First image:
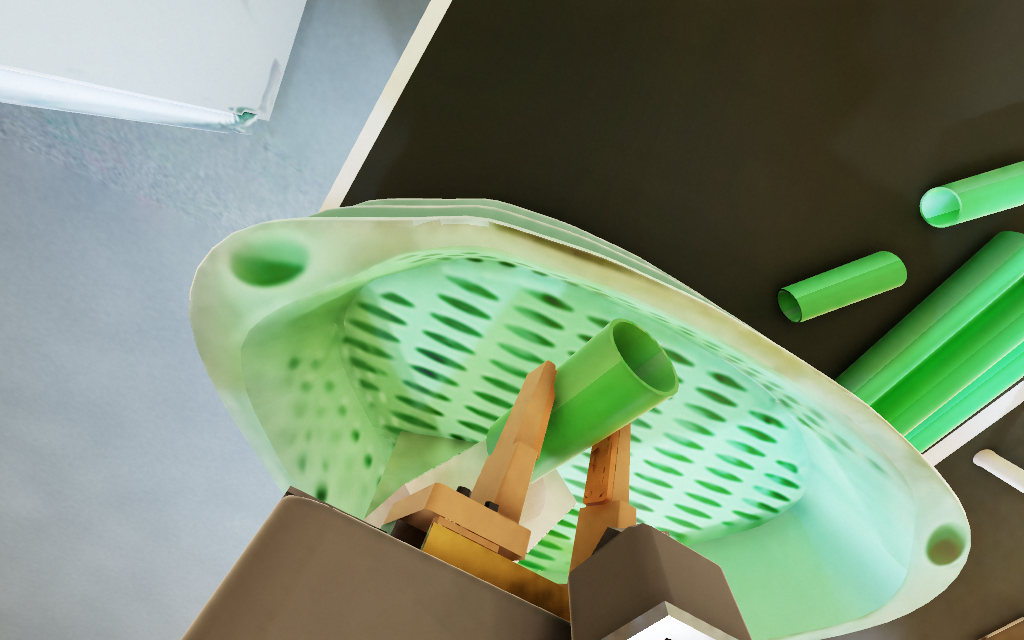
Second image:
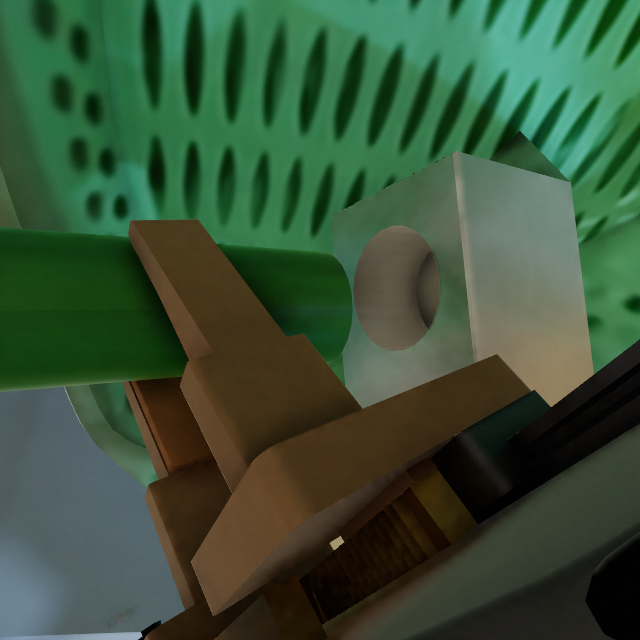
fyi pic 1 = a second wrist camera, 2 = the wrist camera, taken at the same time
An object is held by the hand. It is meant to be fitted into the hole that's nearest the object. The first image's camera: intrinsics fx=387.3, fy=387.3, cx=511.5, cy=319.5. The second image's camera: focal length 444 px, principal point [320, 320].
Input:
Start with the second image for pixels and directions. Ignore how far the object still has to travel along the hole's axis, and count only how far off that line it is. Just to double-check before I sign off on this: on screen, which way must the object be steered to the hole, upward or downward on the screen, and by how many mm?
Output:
Upward, 5.2 mm

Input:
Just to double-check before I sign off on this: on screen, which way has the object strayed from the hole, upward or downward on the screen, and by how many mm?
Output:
Downward, 5.2 mm

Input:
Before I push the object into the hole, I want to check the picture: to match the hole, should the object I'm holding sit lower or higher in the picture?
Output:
higher

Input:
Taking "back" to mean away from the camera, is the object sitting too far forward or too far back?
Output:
too far back
